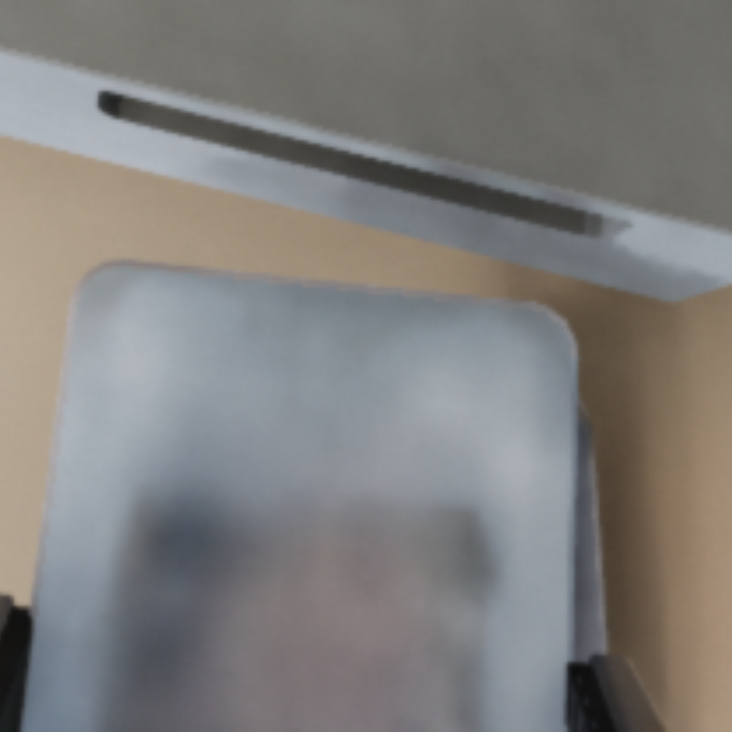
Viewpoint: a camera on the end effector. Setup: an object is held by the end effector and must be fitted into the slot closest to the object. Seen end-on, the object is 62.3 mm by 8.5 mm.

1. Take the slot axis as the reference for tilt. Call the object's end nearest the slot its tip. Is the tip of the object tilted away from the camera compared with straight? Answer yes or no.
no
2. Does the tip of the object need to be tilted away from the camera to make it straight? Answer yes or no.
yes
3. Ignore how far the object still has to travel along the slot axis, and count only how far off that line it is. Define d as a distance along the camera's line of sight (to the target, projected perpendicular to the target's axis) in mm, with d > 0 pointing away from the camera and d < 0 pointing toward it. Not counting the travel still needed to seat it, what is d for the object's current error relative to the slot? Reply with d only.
11
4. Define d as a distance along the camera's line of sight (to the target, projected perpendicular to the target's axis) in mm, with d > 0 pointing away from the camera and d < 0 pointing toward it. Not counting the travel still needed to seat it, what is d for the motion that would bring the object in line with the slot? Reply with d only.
-11
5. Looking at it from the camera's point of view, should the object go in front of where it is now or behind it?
front
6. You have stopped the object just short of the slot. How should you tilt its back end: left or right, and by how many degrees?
Left, 7°
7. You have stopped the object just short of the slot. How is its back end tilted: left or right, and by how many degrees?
Right, 7°
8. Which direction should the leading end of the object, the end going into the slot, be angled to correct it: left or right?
right
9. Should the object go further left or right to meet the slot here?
right
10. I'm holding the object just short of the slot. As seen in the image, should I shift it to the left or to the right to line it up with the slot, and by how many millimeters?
To the right, 1 mm
